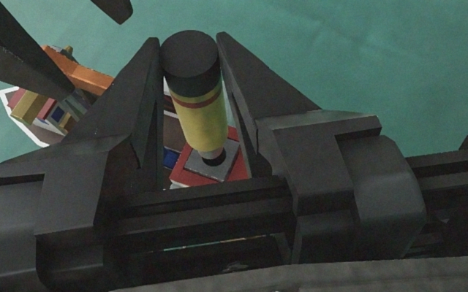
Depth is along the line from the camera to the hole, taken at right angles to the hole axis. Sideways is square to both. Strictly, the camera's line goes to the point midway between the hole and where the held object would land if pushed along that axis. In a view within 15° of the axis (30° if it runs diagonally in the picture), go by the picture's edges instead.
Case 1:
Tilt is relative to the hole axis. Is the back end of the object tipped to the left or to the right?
right
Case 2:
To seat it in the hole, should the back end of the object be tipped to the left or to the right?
left
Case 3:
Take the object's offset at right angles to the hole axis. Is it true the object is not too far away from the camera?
Yes
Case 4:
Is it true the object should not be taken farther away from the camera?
No
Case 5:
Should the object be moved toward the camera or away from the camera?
away from the camera
